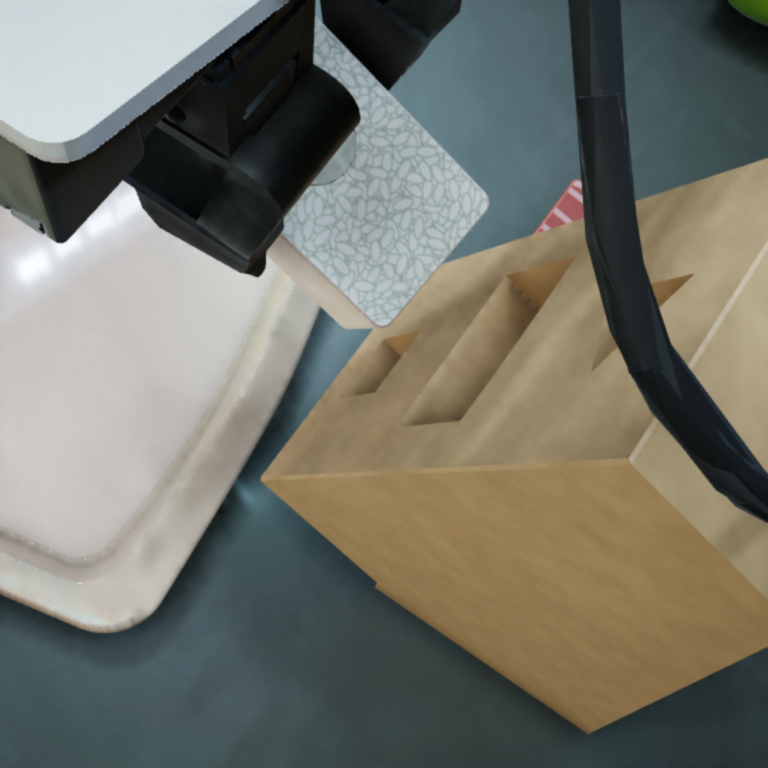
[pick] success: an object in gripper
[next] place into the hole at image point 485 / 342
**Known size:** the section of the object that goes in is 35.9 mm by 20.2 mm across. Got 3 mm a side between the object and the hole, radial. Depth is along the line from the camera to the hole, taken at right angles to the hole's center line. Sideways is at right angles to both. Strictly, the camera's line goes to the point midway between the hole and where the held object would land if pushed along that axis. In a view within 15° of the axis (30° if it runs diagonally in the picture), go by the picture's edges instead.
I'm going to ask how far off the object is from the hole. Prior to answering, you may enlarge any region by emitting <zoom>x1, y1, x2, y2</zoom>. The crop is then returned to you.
<zoom>310, 120, 680, 490</zoom>
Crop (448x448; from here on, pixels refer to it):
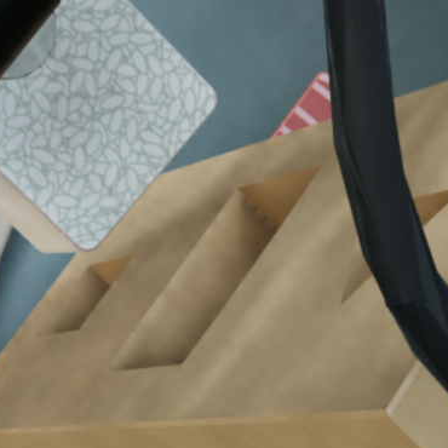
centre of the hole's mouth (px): (212, 269)
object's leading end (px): (135, 181)
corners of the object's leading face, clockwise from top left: (174, 112), (223, 100), (91, 258), (50, 259)
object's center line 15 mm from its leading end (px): (72, 119)
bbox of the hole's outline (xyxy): [103, 163, 325, 372]
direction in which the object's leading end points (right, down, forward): [0.70, 0.66, 0.28]
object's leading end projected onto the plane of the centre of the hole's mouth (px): (195, 241)
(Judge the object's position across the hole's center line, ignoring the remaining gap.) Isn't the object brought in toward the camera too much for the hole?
No
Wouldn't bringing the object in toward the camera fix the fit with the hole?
Yes
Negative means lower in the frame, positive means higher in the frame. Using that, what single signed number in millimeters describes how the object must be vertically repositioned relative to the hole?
-1.4 mm
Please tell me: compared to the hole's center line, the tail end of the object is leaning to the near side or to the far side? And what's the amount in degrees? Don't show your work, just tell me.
far side, 1°
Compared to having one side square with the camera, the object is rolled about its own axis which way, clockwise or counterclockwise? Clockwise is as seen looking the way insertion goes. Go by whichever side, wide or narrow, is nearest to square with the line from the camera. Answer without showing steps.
counterclockwise
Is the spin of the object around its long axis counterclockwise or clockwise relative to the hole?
clockwise
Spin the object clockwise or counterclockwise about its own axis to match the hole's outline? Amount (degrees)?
counterclockwise, 9°
